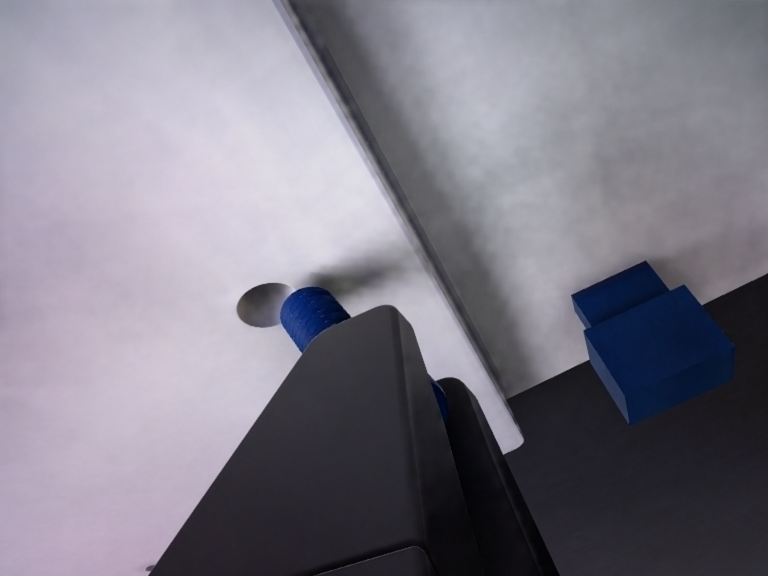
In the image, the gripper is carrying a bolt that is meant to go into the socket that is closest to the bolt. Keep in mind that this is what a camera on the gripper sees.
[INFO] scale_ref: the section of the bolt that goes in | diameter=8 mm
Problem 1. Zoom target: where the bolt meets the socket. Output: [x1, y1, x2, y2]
[200, 180, 410, 390]
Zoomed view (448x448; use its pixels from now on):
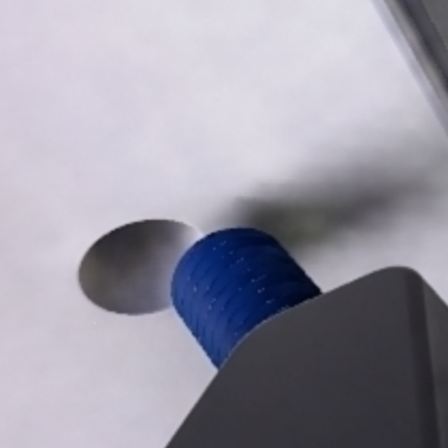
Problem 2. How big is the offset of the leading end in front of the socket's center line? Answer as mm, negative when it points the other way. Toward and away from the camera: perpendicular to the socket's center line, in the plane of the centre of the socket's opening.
1.2
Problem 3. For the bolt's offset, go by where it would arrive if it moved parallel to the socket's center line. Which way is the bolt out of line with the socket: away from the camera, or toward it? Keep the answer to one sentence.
It is out of line toward the camera.
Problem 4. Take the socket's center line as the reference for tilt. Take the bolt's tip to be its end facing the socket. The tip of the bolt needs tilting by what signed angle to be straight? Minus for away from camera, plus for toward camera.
+15°
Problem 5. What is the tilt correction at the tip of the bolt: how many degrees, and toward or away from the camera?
15° toward the camera
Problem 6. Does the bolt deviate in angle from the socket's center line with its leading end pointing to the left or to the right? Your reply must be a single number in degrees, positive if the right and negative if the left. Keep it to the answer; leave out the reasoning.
-12
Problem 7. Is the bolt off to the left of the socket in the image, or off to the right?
It's off to the right.
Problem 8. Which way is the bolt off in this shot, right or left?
It's off to the right.
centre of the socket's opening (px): (147, 269)
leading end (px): (228, 277)
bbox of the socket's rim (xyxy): [80, 221, 212, 314]
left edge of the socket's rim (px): (81, 286)
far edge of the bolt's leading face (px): (243, 325)
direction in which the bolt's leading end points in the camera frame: [-0.45, -0.43, 0.79]
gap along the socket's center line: 3.7 mm
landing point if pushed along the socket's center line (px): (217, 239)
